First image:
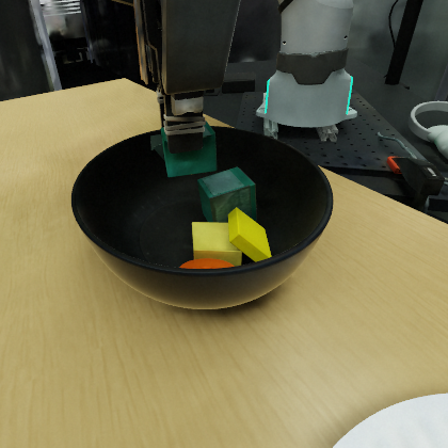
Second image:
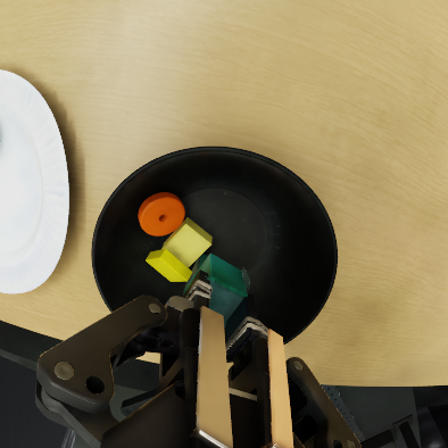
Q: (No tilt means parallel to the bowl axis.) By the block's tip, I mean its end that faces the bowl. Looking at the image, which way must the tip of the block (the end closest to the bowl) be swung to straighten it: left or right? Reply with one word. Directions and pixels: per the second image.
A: right
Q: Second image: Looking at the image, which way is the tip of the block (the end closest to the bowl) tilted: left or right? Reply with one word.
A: left
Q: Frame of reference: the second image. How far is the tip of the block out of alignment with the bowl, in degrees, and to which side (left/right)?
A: 2 degrees, left
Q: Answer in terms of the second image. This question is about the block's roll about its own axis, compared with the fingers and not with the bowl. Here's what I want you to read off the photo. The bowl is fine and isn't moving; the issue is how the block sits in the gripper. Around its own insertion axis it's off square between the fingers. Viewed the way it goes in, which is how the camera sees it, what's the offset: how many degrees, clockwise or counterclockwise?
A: 3 degrees clockwise
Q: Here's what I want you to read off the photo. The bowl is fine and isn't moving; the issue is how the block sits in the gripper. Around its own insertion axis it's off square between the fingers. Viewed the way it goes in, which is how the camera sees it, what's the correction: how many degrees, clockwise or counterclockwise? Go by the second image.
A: 3 degrees counterclockwise
